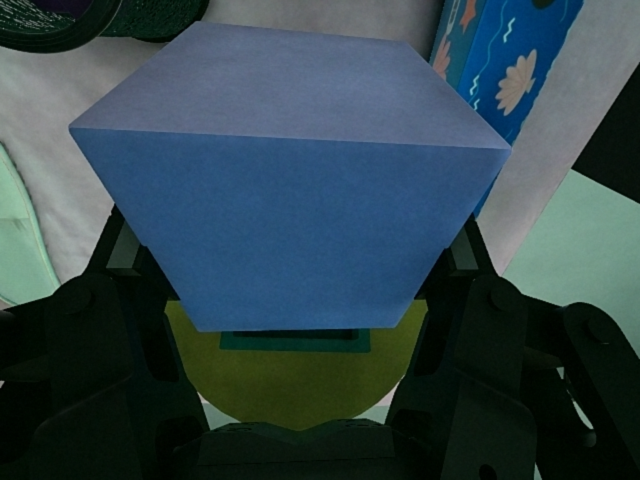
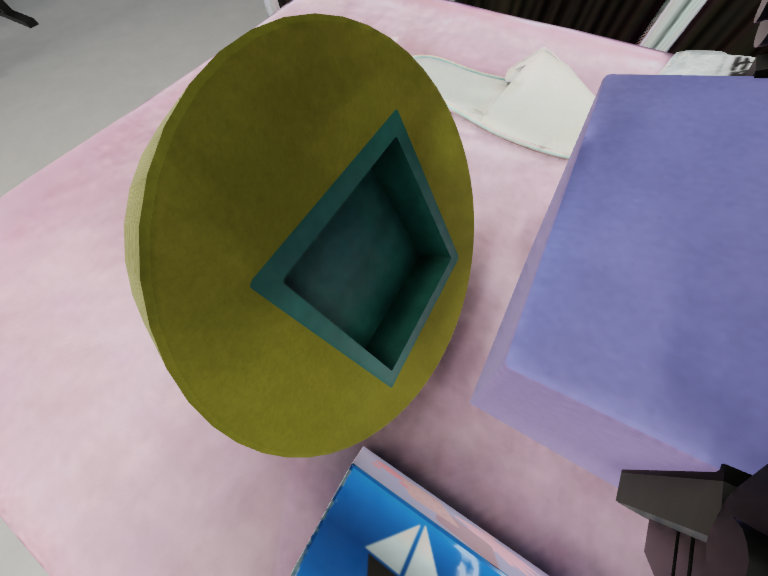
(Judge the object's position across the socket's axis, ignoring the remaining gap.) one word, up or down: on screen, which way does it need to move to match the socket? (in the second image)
down

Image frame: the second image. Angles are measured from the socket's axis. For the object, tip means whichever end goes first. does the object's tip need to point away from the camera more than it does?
yes

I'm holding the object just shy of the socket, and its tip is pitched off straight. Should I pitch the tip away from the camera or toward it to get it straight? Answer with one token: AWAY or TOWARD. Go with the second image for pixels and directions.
AWAY

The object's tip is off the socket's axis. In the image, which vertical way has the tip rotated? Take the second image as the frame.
Up

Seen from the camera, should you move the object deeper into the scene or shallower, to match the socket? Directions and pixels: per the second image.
Deeper
